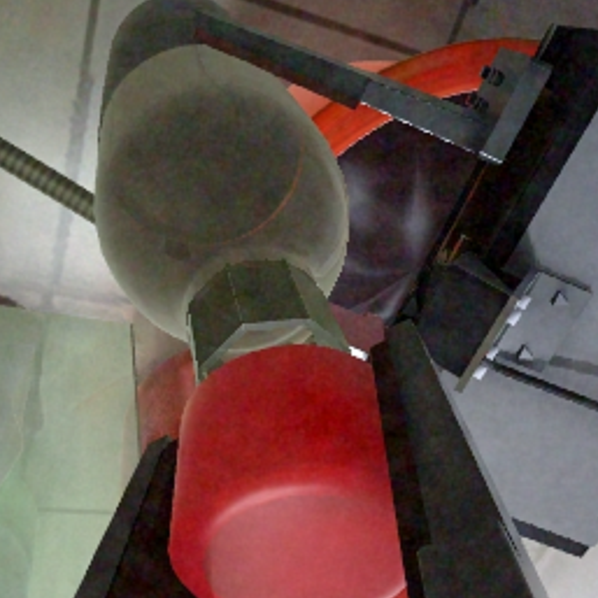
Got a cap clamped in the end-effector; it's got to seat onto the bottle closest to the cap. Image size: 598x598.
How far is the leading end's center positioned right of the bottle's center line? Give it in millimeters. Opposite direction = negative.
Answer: 1
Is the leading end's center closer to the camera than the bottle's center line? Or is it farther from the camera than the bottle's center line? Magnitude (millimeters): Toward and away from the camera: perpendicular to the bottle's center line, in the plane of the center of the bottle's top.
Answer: 1 mm closer
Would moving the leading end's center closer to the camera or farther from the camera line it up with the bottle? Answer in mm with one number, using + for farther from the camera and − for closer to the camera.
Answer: 1
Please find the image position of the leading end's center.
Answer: [291, 423]
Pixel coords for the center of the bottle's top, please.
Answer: [276, 385]
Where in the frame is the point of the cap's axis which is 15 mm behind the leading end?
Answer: [300, 507]
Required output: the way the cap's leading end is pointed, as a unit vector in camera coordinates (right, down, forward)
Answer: [-0.08, -0.58, 0.81]
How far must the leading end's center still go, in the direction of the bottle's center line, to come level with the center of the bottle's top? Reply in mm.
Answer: 11 mm
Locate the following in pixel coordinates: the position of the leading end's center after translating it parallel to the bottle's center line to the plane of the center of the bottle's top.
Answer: [277, 377]
